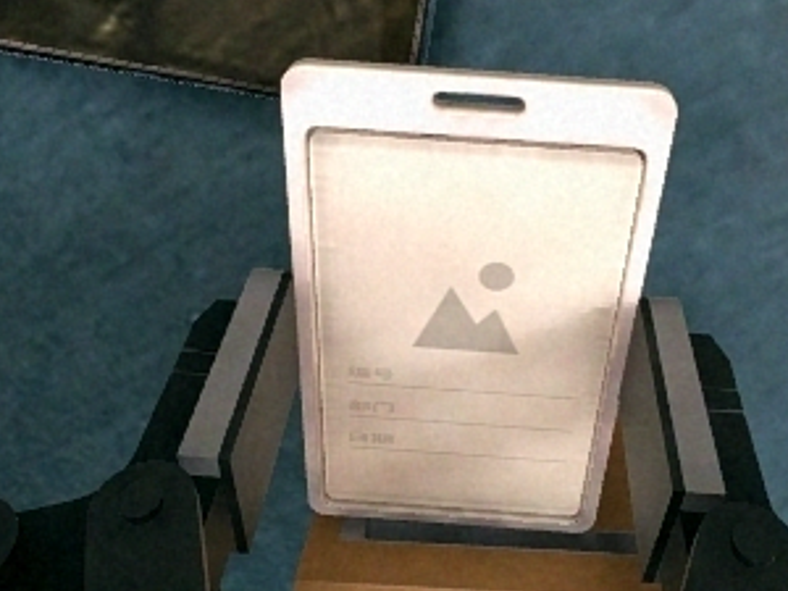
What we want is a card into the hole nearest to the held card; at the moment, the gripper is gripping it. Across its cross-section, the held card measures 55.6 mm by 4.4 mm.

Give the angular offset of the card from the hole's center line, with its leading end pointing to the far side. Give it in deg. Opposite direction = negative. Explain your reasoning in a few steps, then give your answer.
If it were straight, the card would be seen about 46° from end-on
It's seen about 37° from end-on
Its back end leans 46 - 37 = 9° to the near side, so its leading end points to the far side
Answer: 9
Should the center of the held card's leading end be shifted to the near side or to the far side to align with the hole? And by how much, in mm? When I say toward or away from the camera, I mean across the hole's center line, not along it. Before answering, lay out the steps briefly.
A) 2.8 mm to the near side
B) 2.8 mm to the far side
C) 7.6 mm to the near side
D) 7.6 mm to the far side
Leading end at (451, 515), hole at (509, 537)
Gap along the axis ≈ 1.7 mm
Pushed straight in, it lands at (451, 522)
Its miss has a component of 10.8 px to the far side
Scale that way ≈ 3.88 px/mm
Offset = 10.8 / 3.88 = 2.8 mm
Answer: A
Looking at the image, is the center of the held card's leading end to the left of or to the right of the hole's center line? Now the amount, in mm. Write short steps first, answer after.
Leading end at (451, 515), hole at (509, 537)
Gap along the axis ≈ 1.7 mm
Pushed straight in, it lands at (451, 522)
Its miss has a component of 59.4 px left
Scale that way ≈ 5.1 px/mm
Offset = 59.4 / 5.1 = 11.6 mm
Answer: left, 11.6 mm
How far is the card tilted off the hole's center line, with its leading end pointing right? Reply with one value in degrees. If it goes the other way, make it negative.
-2
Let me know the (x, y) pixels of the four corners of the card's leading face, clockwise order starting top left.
(318, 496), (586, 515), (588, 535), (313, 515)
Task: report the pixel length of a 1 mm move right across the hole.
5.2
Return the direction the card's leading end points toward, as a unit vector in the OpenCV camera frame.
[-0.06, 0.87, 0.50]
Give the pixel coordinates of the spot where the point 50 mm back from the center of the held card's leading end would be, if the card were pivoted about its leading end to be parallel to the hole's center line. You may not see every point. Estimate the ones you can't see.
(459, 291)
